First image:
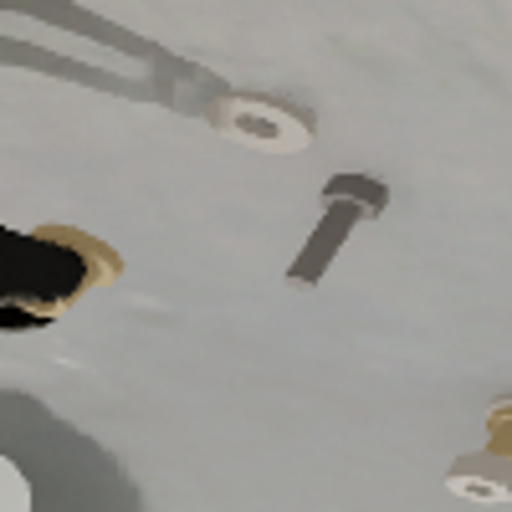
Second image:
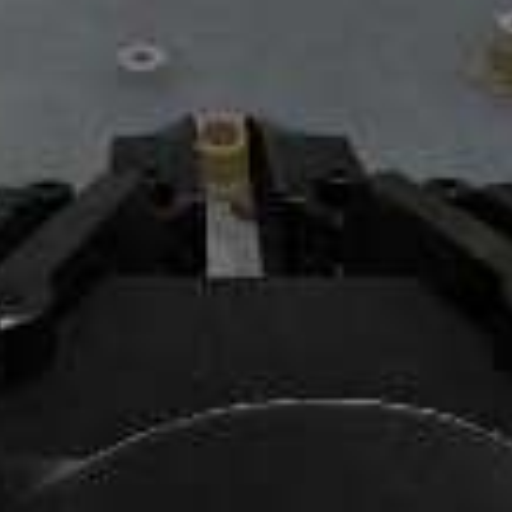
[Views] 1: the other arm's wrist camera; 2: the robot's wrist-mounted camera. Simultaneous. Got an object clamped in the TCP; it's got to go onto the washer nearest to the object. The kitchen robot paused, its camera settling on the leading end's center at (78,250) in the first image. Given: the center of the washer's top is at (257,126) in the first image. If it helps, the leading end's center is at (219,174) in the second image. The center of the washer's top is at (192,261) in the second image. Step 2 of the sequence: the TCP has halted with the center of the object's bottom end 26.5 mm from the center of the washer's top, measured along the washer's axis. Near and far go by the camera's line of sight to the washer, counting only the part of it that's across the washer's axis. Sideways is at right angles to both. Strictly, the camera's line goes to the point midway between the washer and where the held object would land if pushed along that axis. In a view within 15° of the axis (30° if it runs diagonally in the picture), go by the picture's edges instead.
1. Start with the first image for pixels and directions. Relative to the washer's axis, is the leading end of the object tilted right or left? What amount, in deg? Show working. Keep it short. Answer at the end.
Leading end at (78,250)
10 mm back along its center line: (26,303)
If it were straight, that would be at (35,307)
The difference has a component of 10.3 px left
At about 7.75 px/mm, that's 10.3 / 7.75 = 1.3 mm
Its rear end leans asin(1.3 / 10) = 7° that way, so its leading end points right
So: 7° right
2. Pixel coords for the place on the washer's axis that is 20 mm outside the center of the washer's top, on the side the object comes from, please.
(183,228)
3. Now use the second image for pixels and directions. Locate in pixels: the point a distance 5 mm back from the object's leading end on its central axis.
(219,151)
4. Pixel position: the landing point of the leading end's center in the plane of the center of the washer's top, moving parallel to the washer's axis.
(216,299)
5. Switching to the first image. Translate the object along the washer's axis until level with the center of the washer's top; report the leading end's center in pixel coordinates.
(183,112)
